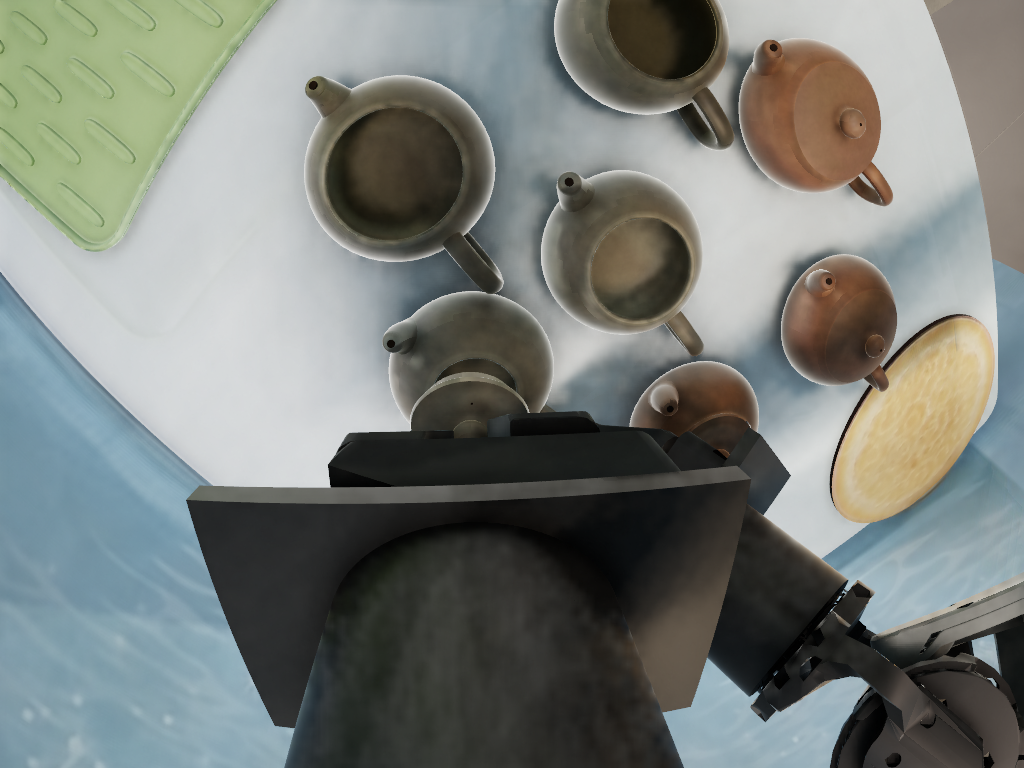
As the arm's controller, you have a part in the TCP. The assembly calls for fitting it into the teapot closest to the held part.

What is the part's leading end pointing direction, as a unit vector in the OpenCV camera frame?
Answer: [-0.09, -0.63, 0.77]
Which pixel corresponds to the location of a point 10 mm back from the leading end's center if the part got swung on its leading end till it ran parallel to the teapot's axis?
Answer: [470, 422]
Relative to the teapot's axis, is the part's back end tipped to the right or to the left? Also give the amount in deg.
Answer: 2° left
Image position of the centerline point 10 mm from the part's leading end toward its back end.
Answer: [470, 426]
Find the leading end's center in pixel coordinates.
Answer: [469, 408]
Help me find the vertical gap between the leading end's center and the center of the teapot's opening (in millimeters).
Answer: 33.6
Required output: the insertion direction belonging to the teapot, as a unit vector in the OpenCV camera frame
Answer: [-0.11, -0.49, 0.86]
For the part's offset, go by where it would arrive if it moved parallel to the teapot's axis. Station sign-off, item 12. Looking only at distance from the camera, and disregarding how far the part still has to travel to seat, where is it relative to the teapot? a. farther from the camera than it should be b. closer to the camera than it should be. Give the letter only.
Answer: b
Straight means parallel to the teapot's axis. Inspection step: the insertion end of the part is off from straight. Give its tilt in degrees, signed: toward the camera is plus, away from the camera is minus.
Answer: 10°
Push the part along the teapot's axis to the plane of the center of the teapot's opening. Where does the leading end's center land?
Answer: [466, 367]
